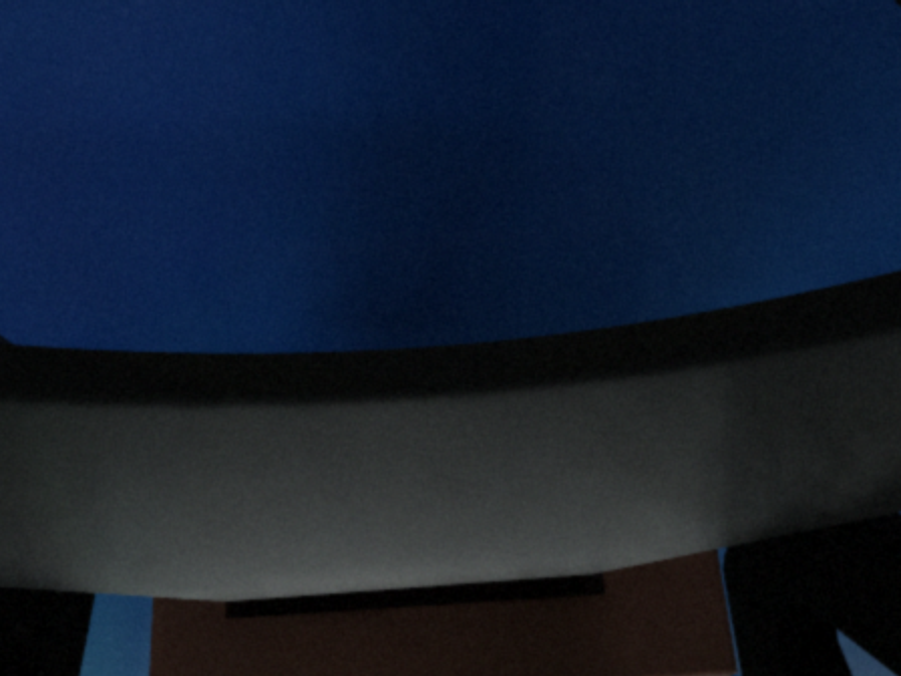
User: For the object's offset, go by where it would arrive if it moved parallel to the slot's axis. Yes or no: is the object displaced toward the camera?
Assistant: Yes
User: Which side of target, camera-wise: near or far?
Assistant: Near.
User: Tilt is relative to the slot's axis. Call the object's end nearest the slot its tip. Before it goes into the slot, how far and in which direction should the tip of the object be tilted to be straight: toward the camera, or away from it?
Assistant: 15° toward the camera
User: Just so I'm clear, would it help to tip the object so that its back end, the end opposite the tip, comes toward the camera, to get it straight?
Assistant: No
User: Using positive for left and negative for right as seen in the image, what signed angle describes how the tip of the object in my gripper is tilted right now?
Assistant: 2°
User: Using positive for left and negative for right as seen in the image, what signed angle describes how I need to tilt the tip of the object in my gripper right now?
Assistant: -2°
